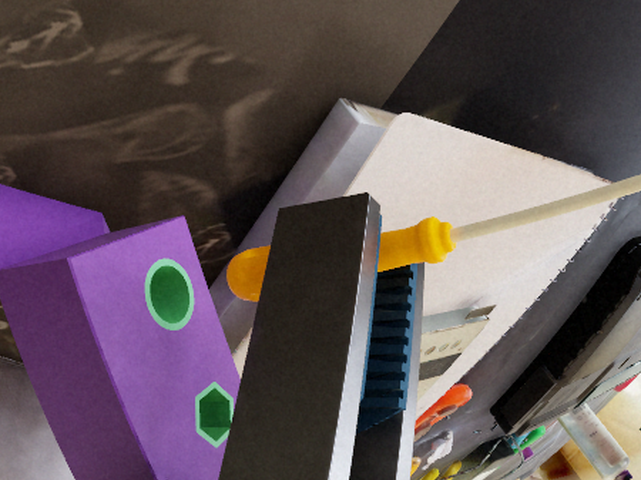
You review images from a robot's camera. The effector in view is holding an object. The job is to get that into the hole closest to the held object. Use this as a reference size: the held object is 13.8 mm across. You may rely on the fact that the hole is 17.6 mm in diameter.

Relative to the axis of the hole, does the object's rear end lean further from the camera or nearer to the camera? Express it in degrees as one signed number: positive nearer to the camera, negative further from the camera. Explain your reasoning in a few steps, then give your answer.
Leading end at (235, 278)
50 mm back along its center line: (413, 244)
If it were straight, that would be at (417, 240)
The difference has a component of 4.4 px nearer to the camera
At about 1.27 px/mm, that's 4.4 / 1.27 = 3.5 mm
Its rear end leans asin(3.5 / 50) = 4° that way, so its leading end points further from the camera
So: 4

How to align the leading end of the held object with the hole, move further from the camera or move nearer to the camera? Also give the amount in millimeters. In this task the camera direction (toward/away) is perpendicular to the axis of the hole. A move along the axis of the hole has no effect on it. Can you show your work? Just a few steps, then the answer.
Leading end at (235, 278), hole at (170, 294)
Gap along the axis ≈ 27.0 mm
Pushed straight in, it lands at (160, 290)
Its miss has a component of 9.3 px nearer to the camera
Scale that way ≈ 2.26 px/mm
Offset = 9.3 / 2.26 = 4.1 mm
So: Further, 4.1 mm

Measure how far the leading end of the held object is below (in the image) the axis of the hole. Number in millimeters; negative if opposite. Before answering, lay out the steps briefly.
Leading end at (235, 278), hole at (170, 294)
Gap along the axis ≈ 27.0 mm
Pushed straight in, it lands at (160, 290)
Its miss has a component of 5.8 px toward the top of the picture
Scale that way ≈ 3.38 px/mm
Offset = 5.8 / 3.38 = 1.7 mm
So: -1.7
